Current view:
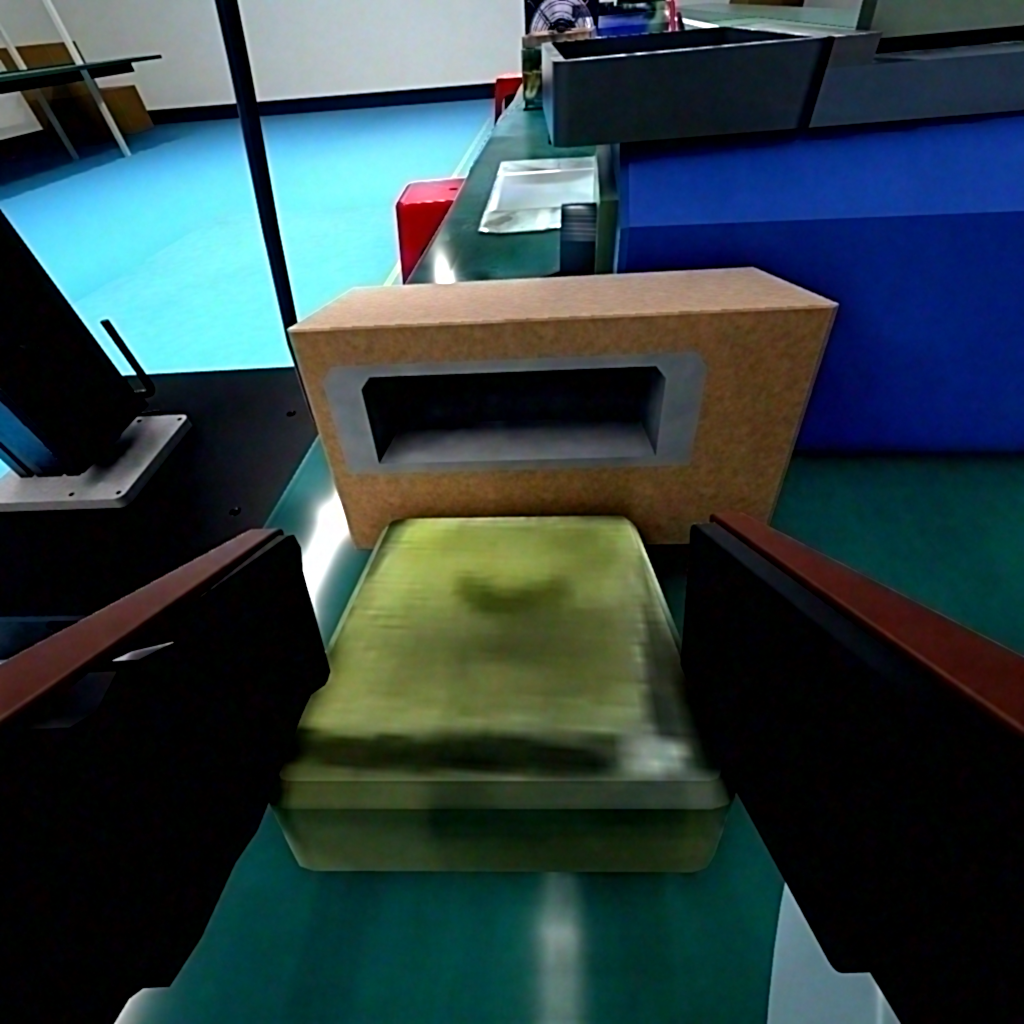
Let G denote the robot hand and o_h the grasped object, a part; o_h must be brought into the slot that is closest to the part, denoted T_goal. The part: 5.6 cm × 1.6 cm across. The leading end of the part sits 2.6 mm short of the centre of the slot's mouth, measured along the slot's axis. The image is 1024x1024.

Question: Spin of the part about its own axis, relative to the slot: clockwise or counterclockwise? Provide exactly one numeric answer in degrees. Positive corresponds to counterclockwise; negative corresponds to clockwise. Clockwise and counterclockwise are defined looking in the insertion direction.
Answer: -1

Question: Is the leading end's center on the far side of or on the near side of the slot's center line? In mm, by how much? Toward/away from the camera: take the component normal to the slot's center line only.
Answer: 30 mm to the far side

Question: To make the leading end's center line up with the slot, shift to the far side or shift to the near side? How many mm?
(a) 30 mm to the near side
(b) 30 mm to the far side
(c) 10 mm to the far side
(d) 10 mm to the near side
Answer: a

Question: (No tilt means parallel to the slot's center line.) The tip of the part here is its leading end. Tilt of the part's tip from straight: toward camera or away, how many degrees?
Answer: Away, 6°

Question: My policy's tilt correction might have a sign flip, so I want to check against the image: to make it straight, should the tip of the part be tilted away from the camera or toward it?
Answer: The tip should be tilted toward the camera.

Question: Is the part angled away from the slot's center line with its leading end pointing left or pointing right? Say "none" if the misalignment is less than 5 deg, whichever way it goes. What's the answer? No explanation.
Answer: none

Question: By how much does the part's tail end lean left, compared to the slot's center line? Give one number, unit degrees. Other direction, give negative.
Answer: -1

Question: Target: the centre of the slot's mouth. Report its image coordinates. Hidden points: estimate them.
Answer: (512, 418)

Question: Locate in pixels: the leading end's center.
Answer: (509, 543)

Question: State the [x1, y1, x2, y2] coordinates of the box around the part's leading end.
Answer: [389, 512, 628, 571]

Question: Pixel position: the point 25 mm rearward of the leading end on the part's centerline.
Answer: (506, 616)

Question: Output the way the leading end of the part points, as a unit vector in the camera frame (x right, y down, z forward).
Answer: [0.02, -0.49, 0.87]

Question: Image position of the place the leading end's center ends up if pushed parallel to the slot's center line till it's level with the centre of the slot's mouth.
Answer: (509, 536)

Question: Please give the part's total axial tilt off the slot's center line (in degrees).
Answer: 6

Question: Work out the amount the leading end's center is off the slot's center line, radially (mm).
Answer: 30
